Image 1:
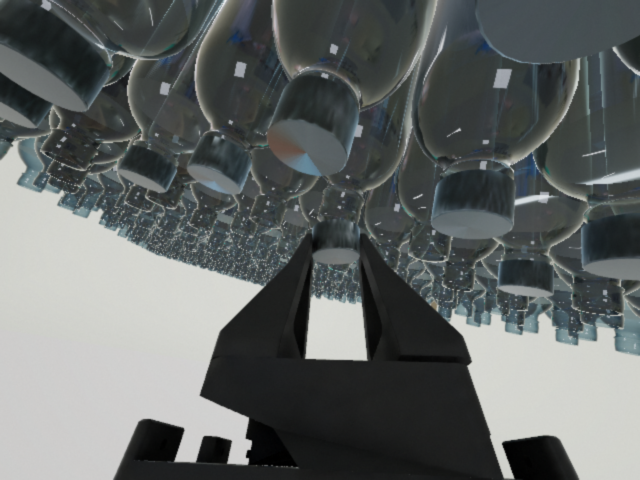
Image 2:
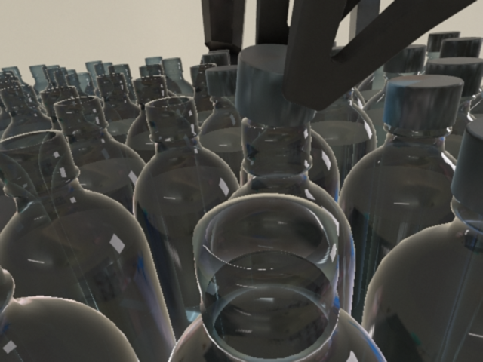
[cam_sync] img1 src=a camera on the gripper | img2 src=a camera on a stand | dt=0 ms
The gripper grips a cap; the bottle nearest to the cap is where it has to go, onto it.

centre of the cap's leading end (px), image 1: (335, 230)
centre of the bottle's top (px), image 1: (336, 223)
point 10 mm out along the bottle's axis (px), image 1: (332, 238)
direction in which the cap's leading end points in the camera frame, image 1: [0.02, -0.92, 0.40]
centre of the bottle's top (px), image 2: (275, 119)
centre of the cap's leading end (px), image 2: (275, 106)
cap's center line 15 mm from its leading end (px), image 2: (281, 63)
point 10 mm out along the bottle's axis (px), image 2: (273, 90)
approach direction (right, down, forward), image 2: [0.09, 0.89, 0.45]
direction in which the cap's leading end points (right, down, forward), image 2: [-0.08, 0.77, 0.63]
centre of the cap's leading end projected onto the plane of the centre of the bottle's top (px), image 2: (275, 119)
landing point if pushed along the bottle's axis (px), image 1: (337, 223)
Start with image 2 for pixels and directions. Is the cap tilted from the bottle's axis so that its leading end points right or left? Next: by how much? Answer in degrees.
left, 10.5 degrees
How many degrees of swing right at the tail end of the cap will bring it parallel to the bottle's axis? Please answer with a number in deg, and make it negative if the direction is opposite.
-10.5
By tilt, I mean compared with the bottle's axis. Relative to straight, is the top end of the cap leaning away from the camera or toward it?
It leans 11.9 degrees toward the camera.
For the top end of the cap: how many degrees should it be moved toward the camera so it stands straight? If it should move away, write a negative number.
-11.9°
